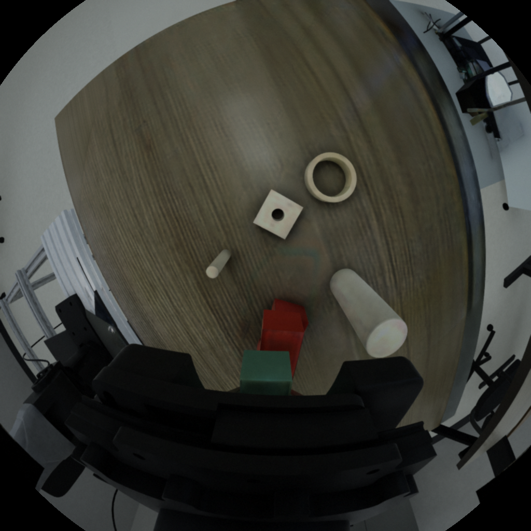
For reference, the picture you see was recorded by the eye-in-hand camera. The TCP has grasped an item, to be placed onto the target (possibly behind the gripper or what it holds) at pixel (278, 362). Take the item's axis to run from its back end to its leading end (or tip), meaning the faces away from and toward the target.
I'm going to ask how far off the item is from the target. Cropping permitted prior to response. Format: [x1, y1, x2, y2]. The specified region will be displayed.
[180, 310, 320, 450]
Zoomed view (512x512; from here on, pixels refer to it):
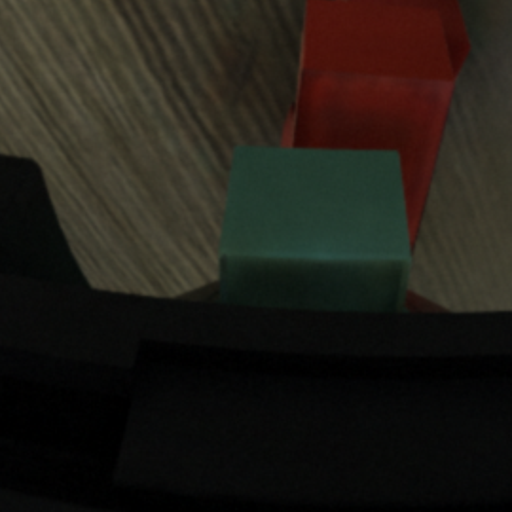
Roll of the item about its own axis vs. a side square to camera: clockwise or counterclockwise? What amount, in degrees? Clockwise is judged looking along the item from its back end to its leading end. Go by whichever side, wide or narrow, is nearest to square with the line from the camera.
1° clockwise
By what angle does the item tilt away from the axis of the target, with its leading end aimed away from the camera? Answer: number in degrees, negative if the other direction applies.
1
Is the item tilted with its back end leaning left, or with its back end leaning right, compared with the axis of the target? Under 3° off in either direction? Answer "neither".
neither
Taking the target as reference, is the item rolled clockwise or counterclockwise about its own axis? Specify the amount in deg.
4° counterclockwise
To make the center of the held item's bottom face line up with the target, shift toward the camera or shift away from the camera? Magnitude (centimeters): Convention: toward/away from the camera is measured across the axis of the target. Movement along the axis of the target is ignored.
0.76 cm toward
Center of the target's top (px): (358, 191)
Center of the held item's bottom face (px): (311, 259)
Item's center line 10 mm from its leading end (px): (310, 295)
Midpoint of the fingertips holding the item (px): (307, 299)
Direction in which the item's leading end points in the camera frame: [0.01, -0.29, 0.96]
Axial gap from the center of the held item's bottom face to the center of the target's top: 1.27 cm
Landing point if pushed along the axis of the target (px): (312, 217)
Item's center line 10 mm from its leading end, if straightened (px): (310, 296)
